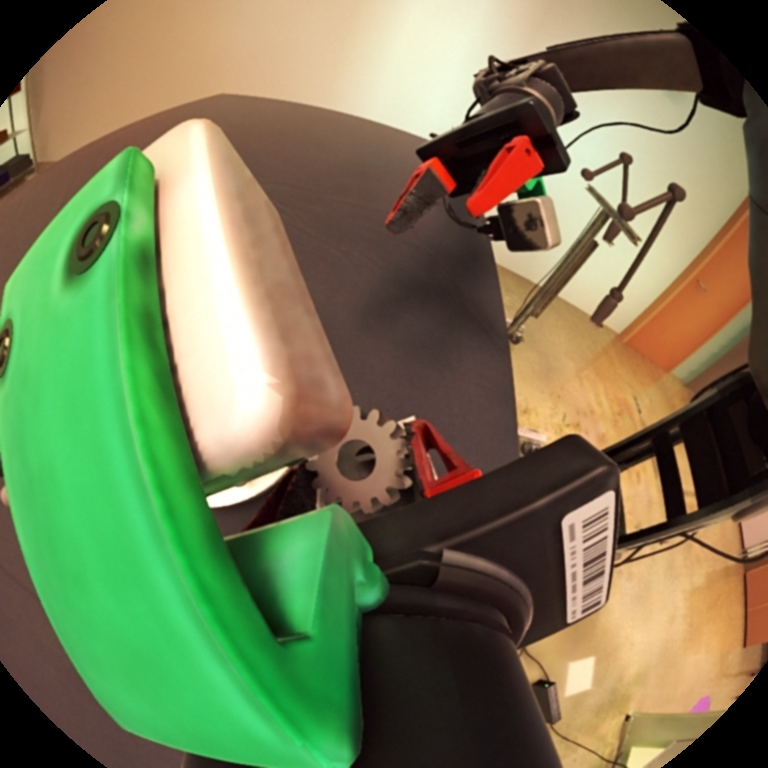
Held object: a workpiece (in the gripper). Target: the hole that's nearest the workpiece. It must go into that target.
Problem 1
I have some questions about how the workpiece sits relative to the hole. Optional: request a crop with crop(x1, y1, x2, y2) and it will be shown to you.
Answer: crop(260, 340, 560, 640)
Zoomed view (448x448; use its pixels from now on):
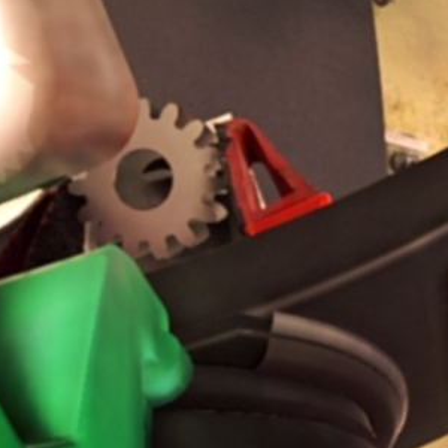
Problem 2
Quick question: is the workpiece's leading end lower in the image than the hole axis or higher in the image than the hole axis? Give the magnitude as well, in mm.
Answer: Higher, 17 mm
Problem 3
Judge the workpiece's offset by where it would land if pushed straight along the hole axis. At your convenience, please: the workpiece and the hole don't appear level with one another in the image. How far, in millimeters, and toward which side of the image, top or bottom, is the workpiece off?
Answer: Toward the top, 17 mm
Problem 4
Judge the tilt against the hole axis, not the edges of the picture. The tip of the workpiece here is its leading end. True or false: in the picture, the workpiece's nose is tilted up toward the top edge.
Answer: True
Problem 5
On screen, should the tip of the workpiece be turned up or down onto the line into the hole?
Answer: down
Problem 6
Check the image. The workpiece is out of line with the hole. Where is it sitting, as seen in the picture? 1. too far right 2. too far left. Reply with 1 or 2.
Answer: 1
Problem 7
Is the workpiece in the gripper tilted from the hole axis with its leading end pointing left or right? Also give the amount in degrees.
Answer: Left, 1°
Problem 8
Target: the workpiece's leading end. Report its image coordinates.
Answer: (164, 182)
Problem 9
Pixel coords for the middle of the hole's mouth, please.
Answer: (161, 237)
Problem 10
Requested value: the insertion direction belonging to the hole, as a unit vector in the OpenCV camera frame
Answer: [0.20, 0.36, 0.91]
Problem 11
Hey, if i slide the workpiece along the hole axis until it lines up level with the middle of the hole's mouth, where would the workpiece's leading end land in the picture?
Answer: (170, 185)
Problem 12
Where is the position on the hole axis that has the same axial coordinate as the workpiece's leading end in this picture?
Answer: (155, 237)
